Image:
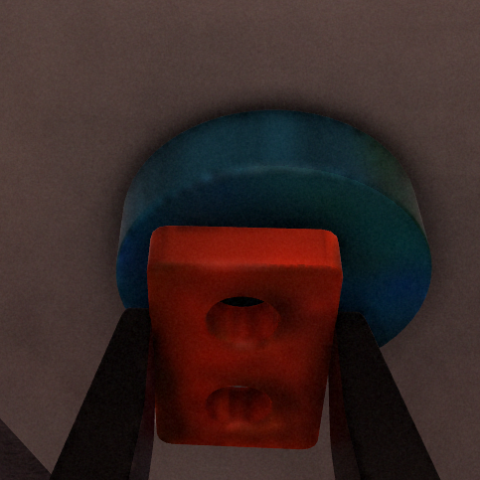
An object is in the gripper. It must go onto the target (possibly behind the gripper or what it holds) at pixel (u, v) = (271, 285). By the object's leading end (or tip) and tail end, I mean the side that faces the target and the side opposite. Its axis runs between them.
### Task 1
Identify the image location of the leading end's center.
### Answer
(240,327)

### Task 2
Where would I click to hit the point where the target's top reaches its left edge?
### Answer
(115,289)

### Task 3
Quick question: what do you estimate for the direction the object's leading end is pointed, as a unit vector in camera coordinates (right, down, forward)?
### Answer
[0.06, -0.62, 0.79]

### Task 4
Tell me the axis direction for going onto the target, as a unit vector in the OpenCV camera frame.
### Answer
[0.04, -0.62, 0.79]

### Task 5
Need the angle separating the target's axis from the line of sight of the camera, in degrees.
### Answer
49°

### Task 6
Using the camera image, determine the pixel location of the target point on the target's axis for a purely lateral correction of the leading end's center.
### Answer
(275,338)

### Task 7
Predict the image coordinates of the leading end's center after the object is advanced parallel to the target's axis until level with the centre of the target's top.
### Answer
(238,273)

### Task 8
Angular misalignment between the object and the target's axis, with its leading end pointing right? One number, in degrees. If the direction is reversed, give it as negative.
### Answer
1

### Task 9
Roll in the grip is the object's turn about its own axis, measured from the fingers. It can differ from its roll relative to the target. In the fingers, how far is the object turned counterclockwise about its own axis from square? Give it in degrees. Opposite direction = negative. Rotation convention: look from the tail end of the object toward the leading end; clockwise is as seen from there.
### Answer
-1

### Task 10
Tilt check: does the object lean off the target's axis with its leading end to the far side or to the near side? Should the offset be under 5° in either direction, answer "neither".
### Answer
neither

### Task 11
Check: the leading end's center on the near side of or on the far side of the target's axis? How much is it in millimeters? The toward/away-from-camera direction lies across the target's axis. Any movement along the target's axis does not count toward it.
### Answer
near side, 3 mm

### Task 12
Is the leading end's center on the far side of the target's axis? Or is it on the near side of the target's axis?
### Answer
near side

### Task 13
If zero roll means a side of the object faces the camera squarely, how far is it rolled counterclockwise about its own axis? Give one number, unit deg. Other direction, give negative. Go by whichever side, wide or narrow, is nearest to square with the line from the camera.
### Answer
-2
